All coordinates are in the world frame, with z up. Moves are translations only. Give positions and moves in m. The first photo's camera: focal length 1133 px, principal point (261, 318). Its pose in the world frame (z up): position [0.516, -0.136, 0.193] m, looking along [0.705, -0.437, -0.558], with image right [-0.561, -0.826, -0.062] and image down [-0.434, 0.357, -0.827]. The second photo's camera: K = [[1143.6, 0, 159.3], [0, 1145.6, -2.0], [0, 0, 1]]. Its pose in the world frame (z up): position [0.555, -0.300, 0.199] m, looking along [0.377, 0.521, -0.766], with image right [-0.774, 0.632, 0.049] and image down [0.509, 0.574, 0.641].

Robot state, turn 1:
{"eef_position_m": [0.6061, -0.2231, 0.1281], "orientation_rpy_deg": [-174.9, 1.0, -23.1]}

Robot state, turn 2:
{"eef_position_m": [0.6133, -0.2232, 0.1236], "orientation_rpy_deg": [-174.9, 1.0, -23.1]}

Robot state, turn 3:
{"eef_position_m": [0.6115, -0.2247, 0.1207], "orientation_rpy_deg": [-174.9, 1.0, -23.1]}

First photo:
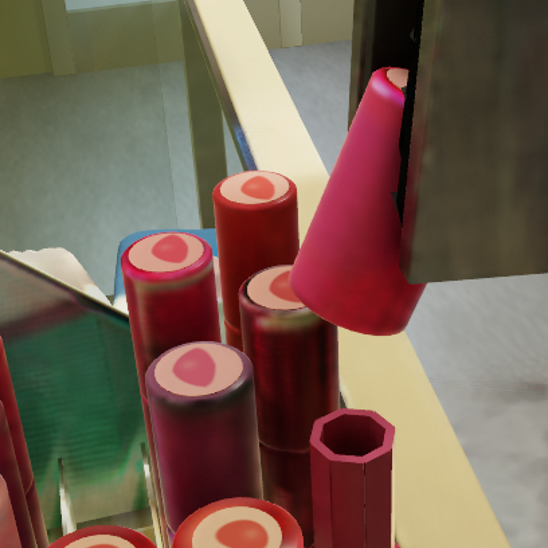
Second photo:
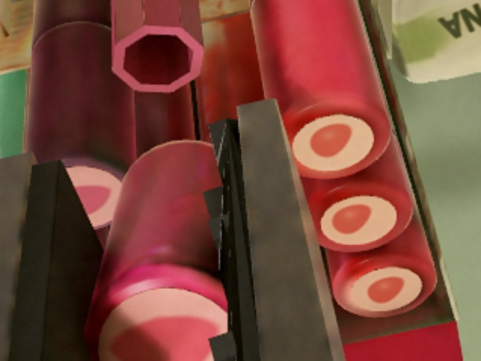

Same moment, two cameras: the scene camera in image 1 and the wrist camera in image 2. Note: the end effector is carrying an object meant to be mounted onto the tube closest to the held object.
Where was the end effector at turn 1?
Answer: [0.6061, -0.2231, 0.1281]

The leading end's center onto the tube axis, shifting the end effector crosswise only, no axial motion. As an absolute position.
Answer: [0.6134, -0.2265, 0.1207]
